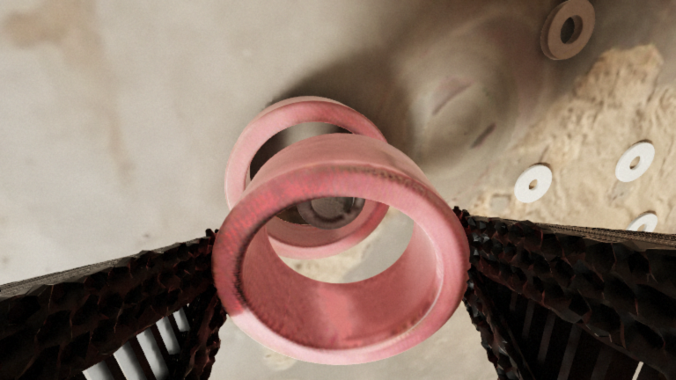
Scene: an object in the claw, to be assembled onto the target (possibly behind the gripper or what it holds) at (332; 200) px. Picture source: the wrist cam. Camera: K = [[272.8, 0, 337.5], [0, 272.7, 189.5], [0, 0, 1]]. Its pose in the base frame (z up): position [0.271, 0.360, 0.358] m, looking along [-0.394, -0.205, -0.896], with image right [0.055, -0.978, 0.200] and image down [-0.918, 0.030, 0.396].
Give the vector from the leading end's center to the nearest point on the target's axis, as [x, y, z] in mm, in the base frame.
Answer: [5.5, 0.9, 0.0]

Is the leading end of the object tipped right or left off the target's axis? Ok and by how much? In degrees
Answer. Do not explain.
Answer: right, 11°

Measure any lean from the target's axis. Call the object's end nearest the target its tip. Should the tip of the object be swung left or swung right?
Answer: It should be swung left.

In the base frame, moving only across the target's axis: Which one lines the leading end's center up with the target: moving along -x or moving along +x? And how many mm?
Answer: +x, 5.5 mm

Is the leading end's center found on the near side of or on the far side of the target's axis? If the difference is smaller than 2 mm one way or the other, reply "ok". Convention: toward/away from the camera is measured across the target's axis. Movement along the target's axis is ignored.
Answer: far side

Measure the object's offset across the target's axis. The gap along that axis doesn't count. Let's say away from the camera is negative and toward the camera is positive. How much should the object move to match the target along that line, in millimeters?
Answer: +5.4 mm

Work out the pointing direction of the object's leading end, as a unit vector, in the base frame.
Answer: [0.04, -0.19, -0.98]

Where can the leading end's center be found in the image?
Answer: x=339, y=226

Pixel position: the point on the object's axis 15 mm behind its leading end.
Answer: x=340, y=252

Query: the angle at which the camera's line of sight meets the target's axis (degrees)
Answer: 28°

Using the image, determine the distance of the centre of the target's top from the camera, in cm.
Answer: 10.8 cm

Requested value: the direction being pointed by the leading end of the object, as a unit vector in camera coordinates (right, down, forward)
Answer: [-0.01, -0.43, 0.90]

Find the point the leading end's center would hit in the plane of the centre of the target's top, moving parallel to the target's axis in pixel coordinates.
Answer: x=334, y=212
